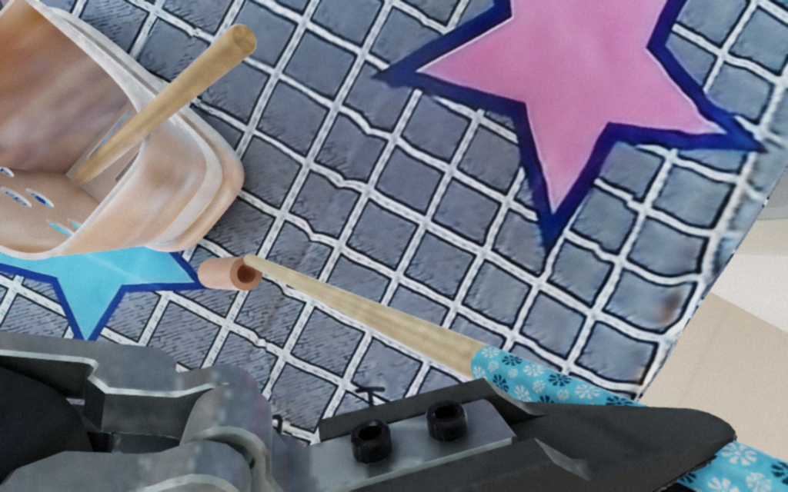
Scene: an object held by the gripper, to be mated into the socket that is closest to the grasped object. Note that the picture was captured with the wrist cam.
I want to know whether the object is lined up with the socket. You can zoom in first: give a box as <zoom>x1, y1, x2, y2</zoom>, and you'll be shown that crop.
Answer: <zoom>190, 210, 290, 310</zoom>
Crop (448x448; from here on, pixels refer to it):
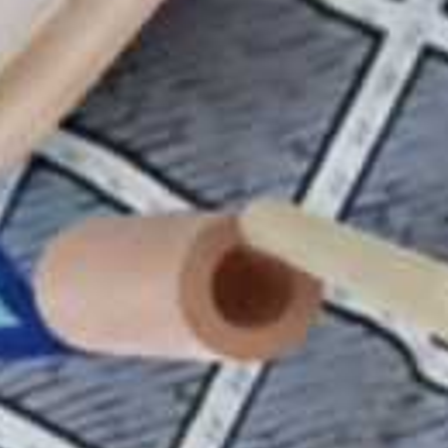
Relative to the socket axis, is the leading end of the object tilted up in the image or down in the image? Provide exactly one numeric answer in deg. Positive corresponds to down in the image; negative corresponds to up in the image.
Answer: -10
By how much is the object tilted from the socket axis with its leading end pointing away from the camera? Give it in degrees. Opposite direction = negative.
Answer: 4
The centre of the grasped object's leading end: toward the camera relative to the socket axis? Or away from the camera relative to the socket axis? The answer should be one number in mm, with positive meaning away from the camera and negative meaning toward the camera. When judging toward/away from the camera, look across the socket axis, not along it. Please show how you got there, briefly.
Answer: Leading end at (262, 220), socket at (253, 286)
Gap along the axis ≈ 0.9 mm
Pushed straight in, it lands at (259, 220)
Its miss has a component of 6.3 px away from the camera
Scale that way ≈ 8.72 px/mm
Offset = 6.3 / 8.72 = 0.7 mm
Final answer: 0.7
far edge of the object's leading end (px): (288, 220)
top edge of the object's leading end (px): (263, 194)
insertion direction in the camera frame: [-0.65, 0.04, 0.76]
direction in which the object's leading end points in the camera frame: [-0.58, -0.13, 0.80]
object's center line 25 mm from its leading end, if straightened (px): (363, 216)
